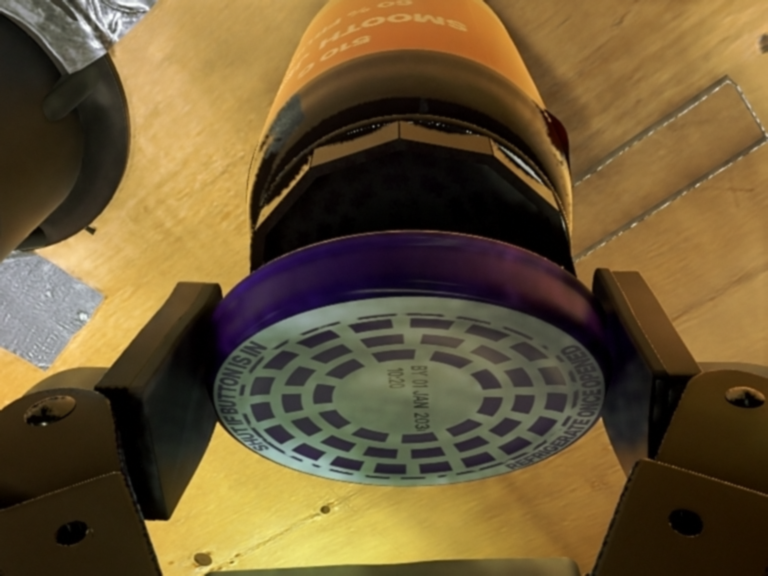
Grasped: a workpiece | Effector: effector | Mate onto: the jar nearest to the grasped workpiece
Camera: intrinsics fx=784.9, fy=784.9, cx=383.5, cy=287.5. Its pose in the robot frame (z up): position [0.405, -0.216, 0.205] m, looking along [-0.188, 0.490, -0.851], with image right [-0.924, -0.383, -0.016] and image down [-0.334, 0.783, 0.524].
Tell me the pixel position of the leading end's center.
(407,358)
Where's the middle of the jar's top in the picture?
(411,296)
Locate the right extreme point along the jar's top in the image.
(579,292)
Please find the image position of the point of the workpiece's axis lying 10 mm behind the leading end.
(408,411)
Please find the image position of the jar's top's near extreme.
(408,137)
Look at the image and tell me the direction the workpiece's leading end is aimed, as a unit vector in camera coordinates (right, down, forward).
[0.00, -0.80, 0.60]
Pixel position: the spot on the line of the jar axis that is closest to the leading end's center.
(412,340)
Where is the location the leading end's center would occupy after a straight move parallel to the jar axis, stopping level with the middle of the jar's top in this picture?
(406,313)
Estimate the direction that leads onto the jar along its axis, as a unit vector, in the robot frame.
[0.00, 0.00, -1.00]
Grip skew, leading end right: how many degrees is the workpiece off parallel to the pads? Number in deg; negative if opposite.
0
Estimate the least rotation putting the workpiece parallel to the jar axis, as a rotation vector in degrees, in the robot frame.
[20, 9, 0]
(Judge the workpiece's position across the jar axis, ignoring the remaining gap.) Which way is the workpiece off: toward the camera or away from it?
Away from the camera, 4 mm.
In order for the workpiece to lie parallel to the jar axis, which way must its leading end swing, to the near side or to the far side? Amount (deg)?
22° to the far side
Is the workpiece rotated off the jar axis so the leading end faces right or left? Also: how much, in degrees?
0°
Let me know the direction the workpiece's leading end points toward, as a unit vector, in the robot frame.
[0.15, -0.34, -0.93]
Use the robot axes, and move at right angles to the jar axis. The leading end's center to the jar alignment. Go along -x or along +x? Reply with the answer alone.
+x
